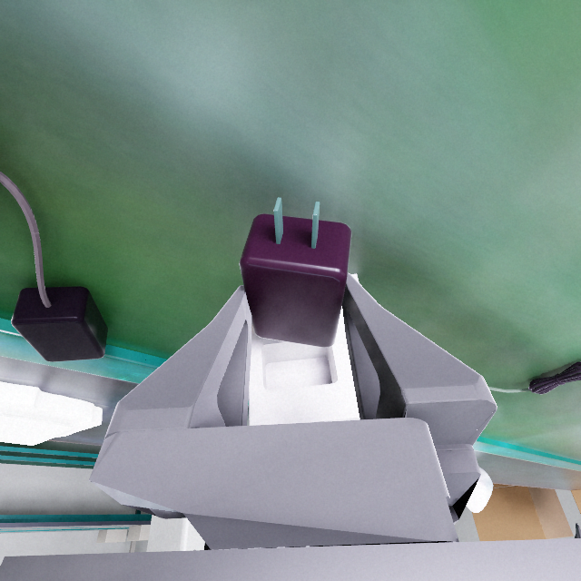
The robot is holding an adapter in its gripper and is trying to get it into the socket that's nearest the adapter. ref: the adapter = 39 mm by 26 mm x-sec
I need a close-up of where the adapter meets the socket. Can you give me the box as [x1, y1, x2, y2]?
[120, 160, 400, 440]
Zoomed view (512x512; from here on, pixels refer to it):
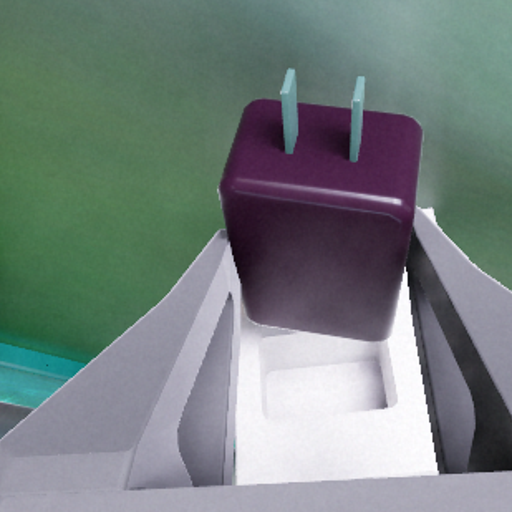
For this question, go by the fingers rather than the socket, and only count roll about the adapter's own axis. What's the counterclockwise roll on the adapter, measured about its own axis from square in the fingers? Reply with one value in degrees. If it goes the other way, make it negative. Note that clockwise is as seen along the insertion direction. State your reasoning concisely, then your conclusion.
Across its leading end, its midline runs from (260, 285) to (389, 304)
Square in the fingers, that would run from (259, 297) to (389, 292)
So it's rolled about 12° clockwise
So: -12
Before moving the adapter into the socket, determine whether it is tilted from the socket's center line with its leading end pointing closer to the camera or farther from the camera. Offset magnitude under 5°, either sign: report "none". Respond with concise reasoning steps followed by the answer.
Leading end at (324, 295)
50 mm back along its center line: (323, 178)
If it were straight, that would be at (321, 177)
The difference has a component of 0.5 px closer to the camera
At about 3.68 px/mm, that's 0.5 / 3.68 = 0.1 mm
Its rear end leans asin(0.1 / 50) = 0° that way
So: none
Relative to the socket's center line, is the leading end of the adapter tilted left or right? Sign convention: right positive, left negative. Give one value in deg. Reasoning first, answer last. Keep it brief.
Leading end at (324, 295)
50 mm back along its center line: (323, 178)
If it were straight, that would be at (321, 177)
The difference has a component of 2.2 px right
At about 4.76 px/mm, that's 2.2 / 4.76 = 0.5 mm
Its rear end leans asin(0.5 / 50) = 1° that way, so its leading end points left
So: -1
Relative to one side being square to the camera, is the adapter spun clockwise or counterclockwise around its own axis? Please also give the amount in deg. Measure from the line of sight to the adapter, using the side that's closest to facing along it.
10° clockwise
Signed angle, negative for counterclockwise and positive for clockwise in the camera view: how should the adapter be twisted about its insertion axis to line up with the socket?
-16°
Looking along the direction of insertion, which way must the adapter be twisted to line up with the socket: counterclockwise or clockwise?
counterclockwise
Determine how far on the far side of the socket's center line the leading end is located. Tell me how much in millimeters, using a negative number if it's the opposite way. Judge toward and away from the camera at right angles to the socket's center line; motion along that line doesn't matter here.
+10.5
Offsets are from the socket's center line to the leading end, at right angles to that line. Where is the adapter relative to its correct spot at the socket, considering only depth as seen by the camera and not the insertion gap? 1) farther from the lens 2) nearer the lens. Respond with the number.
1
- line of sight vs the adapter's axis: 29°
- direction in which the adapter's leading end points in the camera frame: [0.02, 0.56, 0.83]
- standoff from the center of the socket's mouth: 27.4 mm
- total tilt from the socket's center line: 1°
